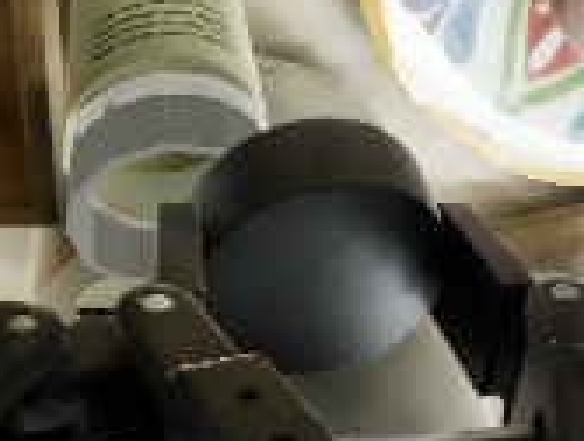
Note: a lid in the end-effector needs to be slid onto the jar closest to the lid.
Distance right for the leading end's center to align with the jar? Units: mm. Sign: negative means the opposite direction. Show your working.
Leading end at (305, 220), jar at (175, 225)
Gap along the axis ≈ 4.6 mm
Pushed straight on, it lands at (301, 204)
Its miss has a component of 128.5 px right
Scale that way ≈ 4.93 px/mm
Offset = 128.5 / 4.93 = 26.1 mm
Answer: -26.1
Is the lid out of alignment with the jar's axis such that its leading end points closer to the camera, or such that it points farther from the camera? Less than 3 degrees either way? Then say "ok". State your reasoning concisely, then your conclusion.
Leading end at (305, 220)
20 mm back along its center line: (324, 290)
If it were straight, that would be at (323, 298)
The difference has a component of 6.8 px closer to the camera
At about 3.35 px/mm, that's 6.8 / 3.35 = 2.0 mm
Its tail end leans asin(2.0 / 20) = 6° that way, so its leading end points farther from the camera
Answer: Farther
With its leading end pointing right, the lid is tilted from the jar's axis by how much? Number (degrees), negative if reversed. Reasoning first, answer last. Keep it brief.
Leading end at (305, 220)
20 mm back along its center line: (324, 290)
If it were straight, that would be at (323, 298)
The difference has a component of 1.9 px right
At about 5.45 px/mm, that's 1.9 / 5.45 = 0.3 mm
Its tail end leans asin(0.3 / 20) = 1° that way, so its leading end points left
Answer: -1
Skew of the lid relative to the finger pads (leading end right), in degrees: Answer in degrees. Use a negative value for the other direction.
-2
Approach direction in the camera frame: [-0.03, -0.61, 0.79]
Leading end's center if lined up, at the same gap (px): (176, 241)
